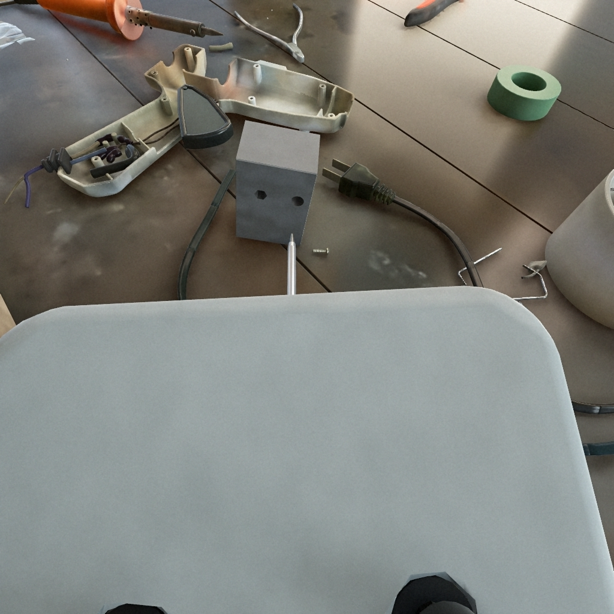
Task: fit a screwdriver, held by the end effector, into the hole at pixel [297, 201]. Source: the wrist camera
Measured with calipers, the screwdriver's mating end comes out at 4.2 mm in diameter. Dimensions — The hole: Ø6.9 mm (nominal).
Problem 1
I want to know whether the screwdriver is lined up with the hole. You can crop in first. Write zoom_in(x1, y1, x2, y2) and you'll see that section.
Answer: zoom_in(250, 170, 370, 290)
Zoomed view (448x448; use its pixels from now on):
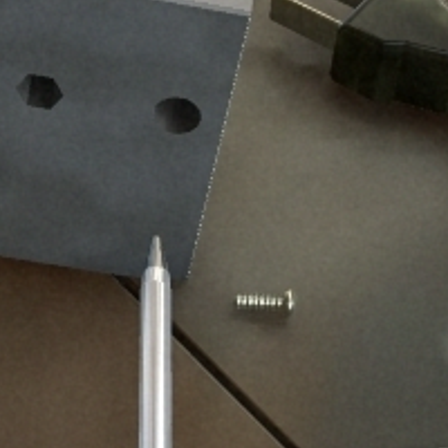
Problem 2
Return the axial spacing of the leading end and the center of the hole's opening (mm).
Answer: 14.6
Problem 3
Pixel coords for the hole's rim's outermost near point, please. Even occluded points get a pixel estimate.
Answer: [179, 97]
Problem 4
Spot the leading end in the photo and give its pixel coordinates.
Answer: [155, 237]
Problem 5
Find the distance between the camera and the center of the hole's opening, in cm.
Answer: 20.3 cm
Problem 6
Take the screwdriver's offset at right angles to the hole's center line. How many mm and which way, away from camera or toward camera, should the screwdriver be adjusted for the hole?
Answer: 9.8 mm toward the camera.
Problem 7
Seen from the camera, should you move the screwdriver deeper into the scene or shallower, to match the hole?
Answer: Shallower
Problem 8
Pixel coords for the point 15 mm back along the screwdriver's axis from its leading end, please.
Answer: [156, 321]
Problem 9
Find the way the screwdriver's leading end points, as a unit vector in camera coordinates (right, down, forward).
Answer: [-0.02, -0.87, 0.49]
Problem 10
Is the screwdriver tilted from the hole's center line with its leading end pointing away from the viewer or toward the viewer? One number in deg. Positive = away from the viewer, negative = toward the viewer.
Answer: -0.8
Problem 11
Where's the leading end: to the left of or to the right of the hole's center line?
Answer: left
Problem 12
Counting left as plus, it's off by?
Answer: 1.1 mm
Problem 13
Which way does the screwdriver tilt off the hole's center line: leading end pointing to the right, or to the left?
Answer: left
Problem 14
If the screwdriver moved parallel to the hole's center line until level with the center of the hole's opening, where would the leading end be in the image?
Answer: [164, 163]
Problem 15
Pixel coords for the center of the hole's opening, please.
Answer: [177, 115]
